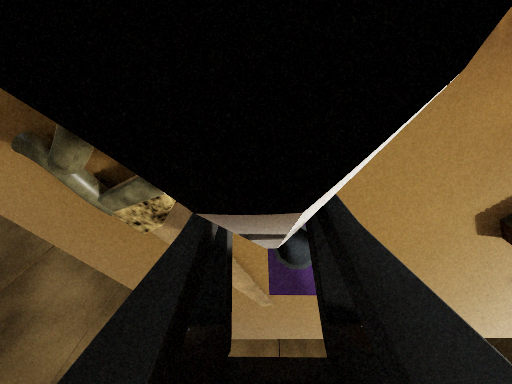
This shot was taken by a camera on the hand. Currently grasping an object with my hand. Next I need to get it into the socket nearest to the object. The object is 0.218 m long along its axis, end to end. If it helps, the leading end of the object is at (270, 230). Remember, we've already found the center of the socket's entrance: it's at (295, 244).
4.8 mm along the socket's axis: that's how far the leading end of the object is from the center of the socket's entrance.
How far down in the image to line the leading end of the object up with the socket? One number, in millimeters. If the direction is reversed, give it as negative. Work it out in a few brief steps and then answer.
Leading end at (270, 230), socket at (295, 244)
Gap along the axis ≈ 4.8 mm
Pushed straight in, it lands at (271, 232)
Its miss has a component of 13.8 px up in the image
Scale that way ≈ 0.99 px/mm
Offset = 13.8 / 0.99 = 13.9 mm
=> 13.9
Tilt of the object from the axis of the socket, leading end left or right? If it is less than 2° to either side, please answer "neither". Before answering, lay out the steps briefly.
Leading end at (270, 230)
50 mm back along its center line: (269, 222)
If it were straight, that would be at (264, 214)
The difference has a component of 4.6 px right
At about 1.32 px/mm, that's 4.6 / 1.32 = 3.5 mm
Its rear end leans asin(3.5 / 50) = 4° that way, so its leading end points left
=> left
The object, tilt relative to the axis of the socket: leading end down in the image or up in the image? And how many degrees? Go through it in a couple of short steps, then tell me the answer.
Leading end at (270, 230)
50 mm back along its center line: (269, 222)
If it were straight, that would be at (264, 214)
The difference has a component of 7.9 px down in the image
At about 1.28 px/mm, that's 7.9 / 1.28 = 6.2 mm
Its rear end leans asin(6.2 / 50) = 7° that way, so its leading end points up in the image
=> up, 7°
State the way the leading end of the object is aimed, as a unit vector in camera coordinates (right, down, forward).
[0.10, 0.34, 0.93]
